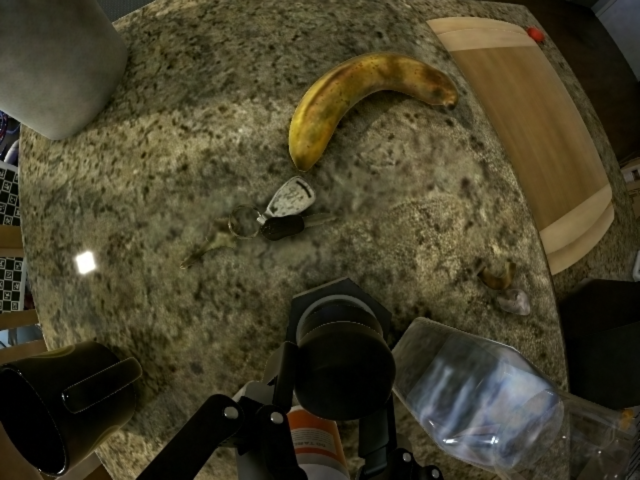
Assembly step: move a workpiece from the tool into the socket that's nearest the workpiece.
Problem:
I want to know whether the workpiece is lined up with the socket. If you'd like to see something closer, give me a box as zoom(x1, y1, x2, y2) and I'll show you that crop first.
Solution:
zoom(260, 250, 440, 430)
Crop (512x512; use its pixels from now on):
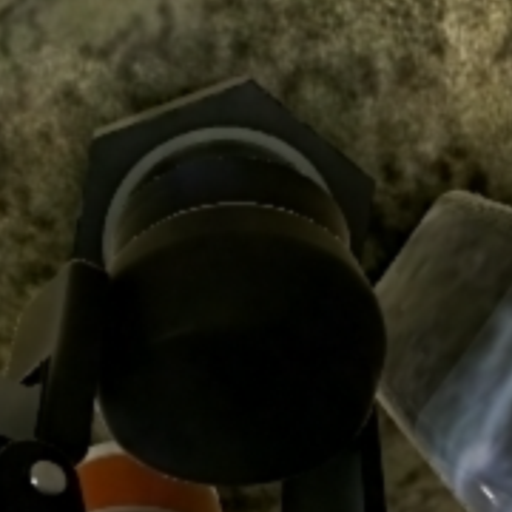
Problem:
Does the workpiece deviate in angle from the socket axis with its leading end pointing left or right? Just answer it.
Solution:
Right
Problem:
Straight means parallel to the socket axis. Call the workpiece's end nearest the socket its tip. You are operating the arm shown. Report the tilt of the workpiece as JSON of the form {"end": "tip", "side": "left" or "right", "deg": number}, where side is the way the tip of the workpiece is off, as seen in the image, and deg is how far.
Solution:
{"end": "tip", "side": "right", "deg": 5}
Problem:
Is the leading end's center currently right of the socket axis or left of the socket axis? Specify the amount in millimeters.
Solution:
2 mm left
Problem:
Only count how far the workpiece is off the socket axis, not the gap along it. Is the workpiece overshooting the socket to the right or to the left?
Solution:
left
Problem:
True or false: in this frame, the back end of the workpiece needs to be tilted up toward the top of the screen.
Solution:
True
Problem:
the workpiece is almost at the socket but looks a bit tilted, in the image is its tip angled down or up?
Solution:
its tip is angled up.
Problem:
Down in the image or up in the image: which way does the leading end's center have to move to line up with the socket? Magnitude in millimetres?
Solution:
4 mm down
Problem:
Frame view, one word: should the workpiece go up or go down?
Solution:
down
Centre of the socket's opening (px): [223, 244]
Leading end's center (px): [230, 255]
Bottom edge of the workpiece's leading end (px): [227, 338]
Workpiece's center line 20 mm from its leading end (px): [233, 324]
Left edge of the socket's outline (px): [115, 246]
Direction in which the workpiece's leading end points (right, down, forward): [0.03, -0.34, 0.94]
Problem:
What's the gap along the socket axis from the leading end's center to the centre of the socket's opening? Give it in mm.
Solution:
Unclear from nearly end-on: about 18 to 39 mm. A look from the side would help.
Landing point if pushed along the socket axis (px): [215, 229]
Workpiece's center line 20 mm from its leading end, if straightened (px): [244, 280]
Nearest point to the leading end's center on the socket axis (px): [238, 272]
